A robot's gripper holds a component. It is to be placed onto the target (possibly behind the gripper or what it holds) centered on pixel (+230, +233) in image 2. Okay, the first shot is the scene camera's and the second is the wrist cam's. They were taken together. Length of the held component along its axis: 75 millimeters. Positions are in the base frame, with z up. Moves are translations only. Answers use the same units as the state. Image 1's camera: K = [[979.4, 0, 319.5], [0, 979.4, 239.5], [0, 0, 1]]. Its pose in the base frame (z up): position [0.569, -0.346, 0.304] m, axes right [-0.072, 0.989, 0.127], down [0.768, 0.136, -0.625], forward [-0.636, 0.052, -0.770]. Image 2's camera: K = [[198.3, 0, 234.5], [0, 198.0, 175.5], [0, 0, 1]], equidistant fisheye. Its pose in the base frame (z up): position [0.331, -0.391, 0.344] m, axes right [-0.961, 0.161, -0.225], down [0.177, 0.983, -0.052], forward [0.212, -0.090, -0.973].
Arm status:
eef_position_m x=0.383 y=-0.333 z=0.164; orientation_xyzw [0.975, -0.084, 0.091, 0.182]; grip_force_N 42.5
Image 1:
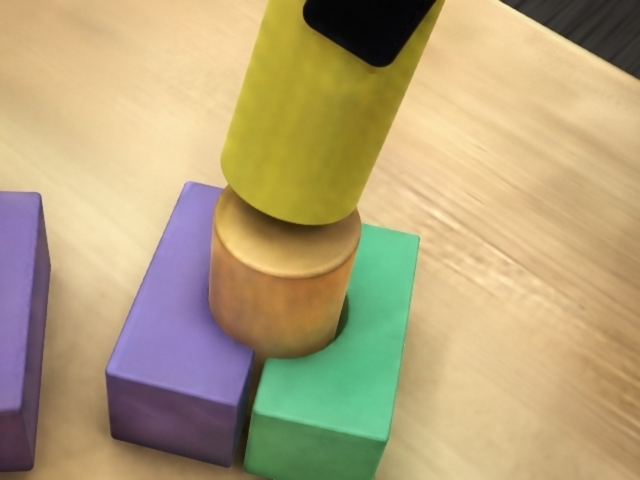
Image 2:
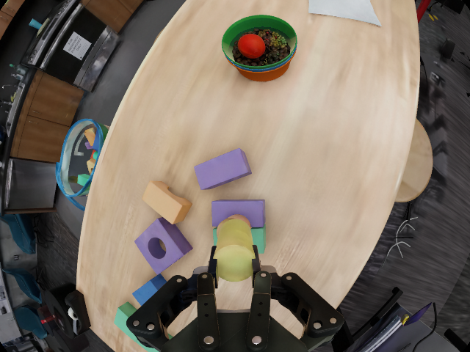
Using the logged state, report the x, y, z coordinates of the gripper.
x=0.383 y=-0.333 z=0.164
